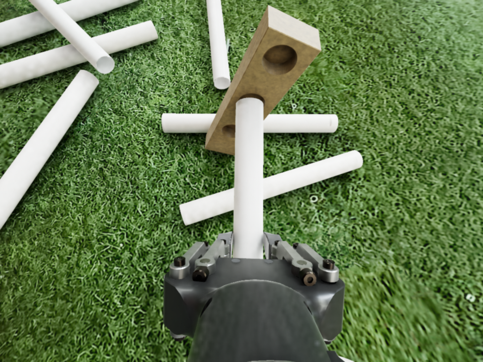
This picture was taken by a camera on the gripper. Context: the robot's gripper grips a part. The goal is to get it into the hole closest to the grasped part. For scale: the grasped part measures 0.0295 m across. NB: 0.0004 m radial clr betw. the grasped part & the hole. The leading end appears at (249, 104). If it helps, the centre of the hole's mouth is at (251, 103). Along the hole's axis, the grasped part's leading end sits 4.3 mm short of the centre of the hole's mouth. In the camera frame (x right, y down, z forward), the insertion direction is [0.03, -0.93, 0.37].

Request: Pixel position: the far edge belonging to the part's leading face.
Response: (249, 110)
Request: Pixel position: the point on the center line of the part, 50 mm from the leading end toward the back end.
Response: (249, 149)
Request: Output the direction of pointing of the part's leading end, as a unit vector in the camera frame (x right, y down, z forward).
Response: [0.02, -0.99, 0.14]
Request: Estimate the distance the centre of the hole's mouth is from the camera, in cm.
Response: 26.1 cm
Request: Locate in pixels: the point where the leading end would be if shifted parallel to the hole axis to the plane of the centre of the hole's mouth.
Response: (249, 101)
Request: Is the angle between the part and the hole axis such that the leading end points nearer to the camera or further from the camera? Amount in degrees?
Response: nearer, 13.5 degrees
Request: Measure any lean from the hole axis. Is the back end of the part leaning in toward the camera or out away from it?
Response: away
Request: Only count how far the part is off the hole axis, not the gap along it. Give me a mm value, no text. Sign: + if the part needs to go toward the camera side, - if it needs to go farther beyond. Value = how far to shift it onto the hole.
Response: -3.4
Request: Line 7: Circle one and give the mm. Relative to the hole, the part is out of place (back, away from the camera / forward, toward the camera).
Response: Forward, toward the camera, 3.4 mm
